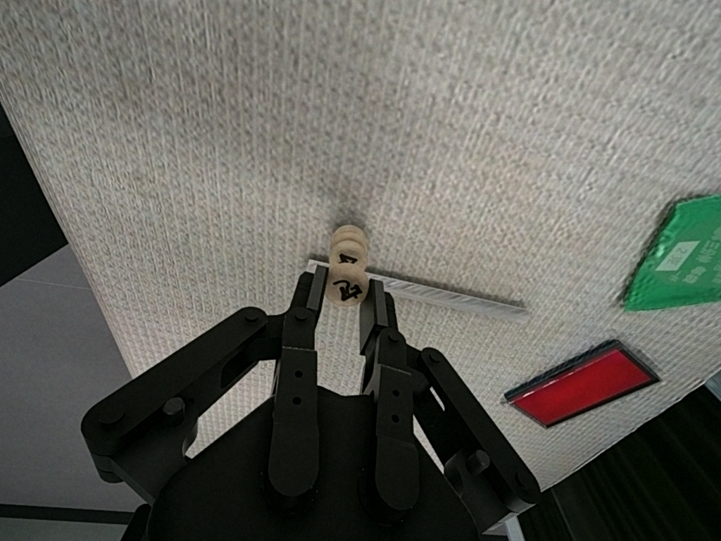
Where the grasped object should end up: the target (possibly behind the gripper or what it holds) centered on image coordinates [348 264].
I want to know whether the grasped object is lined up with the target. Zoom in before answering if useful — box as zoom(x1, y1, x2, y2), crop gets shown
zoom(290, 200, 390, 300)
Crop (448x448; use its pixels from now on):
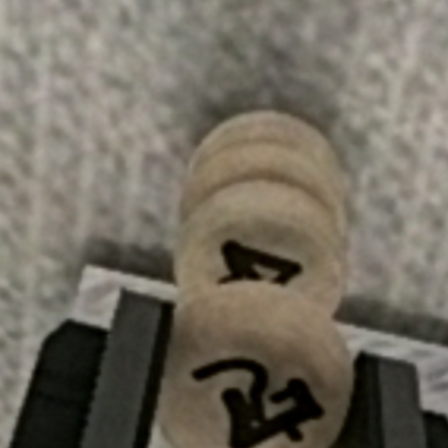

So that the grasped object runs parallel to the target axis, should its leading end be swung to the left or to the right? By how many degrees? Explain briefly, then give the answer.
Leading end at (253, 354)
10 mm back along its center line: (248, 403)
If it were straight, that would be at (249, 404)
The difference has a component of 0.4 px to the left
At about 8.33 px/mm, that's 0.4 / 8.33 = 0.0 mm
Its back end leans asin(0.0 / 10) = 0° that way
So: 0°

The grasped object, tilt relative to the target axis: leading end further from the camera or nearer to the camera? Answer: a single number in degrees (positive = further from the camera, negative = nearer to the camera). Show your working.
If it were straight, the grasped object would be seen about 37° from end-on
It's seen about 36° from end-on
Its back end leans 37 - 36 = 1° nearer to the camera, so its leading end points further from the camera
So: 1

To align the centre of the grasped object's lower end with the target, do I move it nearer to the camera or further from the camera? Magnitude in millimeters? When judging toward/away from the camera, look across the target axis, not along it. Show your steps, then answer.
Leading end at (253, 354), target at (259, 288)
Gap along the axis ≈ 22.9 mm
Pushed straight on, it lands at (261, 255)
Its miss has a component of 33.1 px nearer to the camera
Scale that way ≈ 5.88 px/mm
Offset = 33.1 / 5.88 = 5.6 mm
So: further, 5.6 mm

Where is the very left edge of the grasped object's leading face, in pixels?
(159, 346)

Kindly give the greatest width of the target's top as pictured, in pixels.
164 px

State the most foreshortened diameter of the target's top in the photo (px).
134 px

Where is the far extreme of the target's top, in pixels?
(254, 353)

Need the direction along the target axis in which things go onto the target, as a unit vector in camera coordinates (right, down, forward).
[0.01, -0.58, 0.81]

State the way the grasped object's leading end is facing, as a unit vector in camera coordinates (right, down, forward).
[0.01, -0.57, 0.82]

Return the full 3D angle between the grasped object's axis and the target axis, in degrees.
1°
